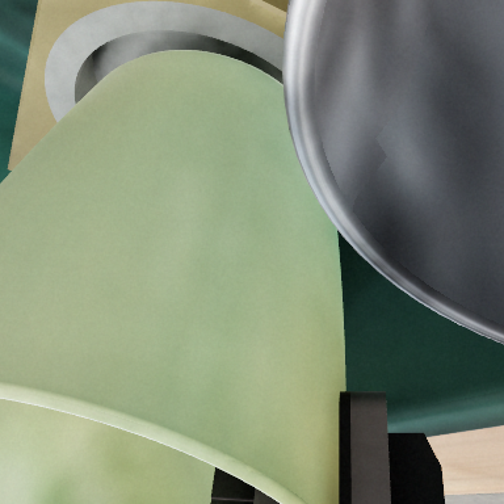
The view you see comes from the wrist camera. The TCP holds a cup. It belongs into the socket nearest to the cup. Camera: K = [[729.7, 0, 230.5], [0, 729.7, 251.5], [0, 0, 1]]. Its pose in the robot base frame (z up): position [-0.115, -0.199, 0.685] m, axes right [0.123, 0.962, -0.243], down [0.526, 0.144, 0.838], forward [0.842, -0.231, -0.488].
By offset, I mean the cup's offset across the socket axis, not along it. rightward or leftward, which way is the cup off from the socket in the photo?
rightward

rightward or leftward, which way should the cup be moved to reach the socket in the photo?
leftward

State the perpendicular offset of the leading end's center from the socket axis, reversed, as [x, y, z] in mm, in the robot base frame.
[1.7, -3.5, 0.0]

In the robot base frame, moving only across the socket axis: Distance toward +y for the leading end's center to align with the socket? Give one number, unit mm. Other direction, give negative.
-4

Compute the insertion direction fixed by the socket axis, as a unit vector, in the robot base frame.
[0.00, 0.00, -1.00]

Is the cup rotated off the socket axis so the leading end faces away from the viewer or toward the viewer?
Away

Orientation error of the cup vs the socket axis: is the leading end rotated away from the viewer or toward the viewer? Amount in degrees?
Away, 8°

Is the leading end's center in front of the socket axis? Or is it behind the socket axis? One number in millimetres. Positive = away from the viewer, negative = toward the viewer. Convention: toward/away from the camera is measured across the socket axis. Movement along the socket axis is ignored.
-3

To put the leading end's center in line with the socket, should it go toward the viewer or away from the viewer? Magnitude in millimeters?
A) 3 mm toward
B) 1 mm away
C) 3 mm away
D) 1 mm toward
C

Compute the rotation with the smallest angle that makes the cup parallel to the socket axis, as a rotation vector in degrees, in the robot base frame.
[3, 8, 0]

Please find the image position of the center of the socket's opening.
[199, 132]

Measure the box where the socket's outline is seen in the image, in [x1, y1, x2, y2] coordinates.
[74, 31, 329, 209]

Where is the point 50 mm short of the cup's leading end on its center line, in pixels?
[141, 339]

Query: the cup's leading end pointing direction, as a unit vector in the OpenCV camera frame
[0.21, -0.76, 0.61]

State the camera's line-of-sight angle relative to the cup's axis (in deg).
45°

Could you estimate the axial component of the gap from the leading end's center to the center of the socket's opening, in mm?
5 mm

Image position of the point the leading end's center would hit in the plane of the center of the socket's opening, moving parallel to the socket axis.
[213, 129]
